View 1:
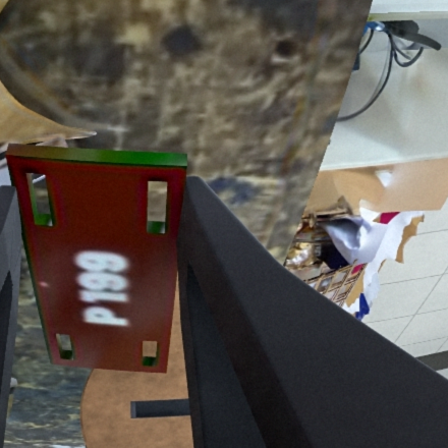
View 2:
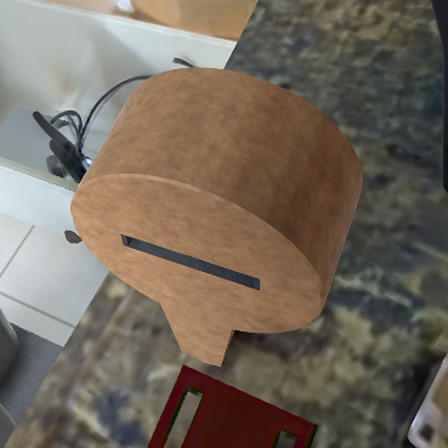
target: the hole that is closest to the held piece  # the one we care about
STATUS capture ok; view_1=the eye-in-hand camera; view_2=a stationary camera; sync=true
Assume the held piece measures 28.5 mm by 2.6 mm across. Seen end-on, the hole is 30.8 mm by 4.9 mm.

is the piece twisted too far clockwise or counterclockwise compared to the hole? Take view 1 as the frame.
clockwise
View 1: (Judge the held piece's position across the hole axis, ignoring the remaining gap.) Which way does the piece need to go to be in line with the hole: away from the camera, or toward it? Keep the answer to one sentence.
It needs to go toward the camera.
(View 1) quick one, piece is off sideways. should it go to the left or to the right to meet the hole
to the right
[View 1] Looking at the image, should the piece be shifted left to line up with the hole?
No
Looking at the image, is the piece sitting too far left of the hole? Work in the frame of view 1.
Yes
